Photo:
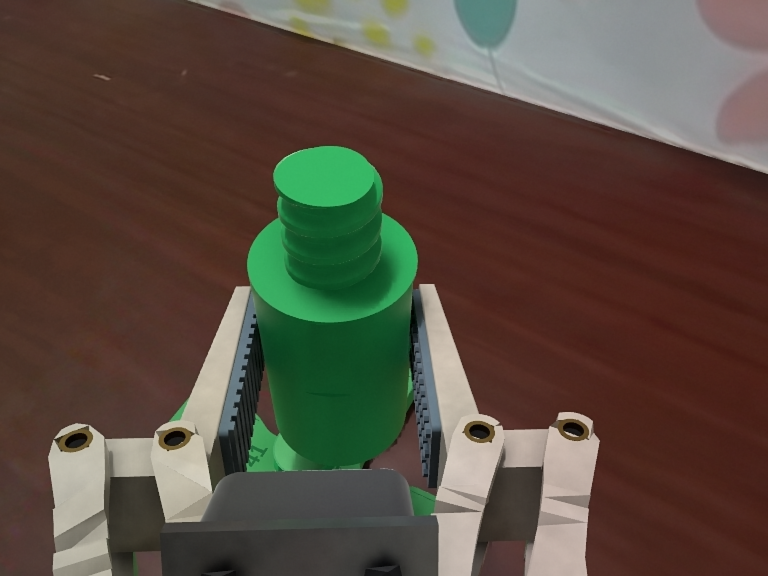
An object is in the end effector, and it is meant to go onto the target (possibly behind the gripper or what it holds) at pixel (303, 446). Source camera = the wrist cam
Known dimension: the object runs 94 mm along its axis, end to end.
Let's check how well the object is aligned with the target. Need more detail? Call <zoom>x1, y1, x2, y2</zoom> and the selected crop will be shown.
<zoom>210, 240, 500, 530</zoom>
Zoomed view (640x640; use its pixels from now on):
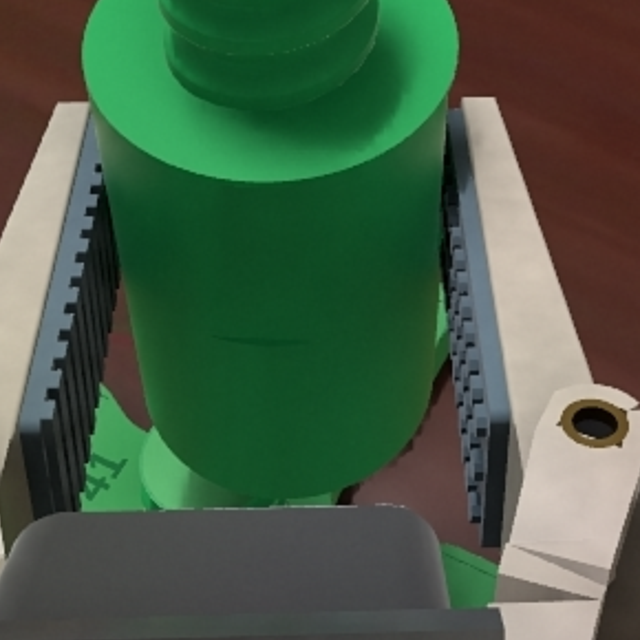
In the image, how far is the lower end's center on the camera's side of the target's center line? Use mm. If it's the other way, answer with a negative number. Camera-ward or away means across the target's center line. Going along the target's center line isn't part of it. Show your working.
Lower end at x=289, y=367, target at x=206, y=455
Gap along the axis ≈ 26.4 mm
Pushed straight on, it lands at x=298, y=459
Its miss has a component of 19.4 px towards the camera
Scale that way ≈ 5.58 px/mm
Offset = 19.4 / 5.58 = 3.5 mm
Answer: 3.5
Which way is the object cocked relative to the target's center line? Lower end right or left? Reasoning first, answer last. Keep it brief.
Lower end at x=289, y=367
50 mm back along its center line: x=276, y=139
If it were straight, that would be at x=265, y=138
The difference has a component of 11.0 px right
At about 8.3 px/mm, that's 11.0 / 8.3 = 1.3 mm
Its upper end leans asin(1.3 / 50) = 1° that way, so its lower end points left
Answer: Left
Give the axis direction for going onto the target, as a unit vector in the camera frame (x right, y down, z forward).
[0.01, 0.68, 0.73]
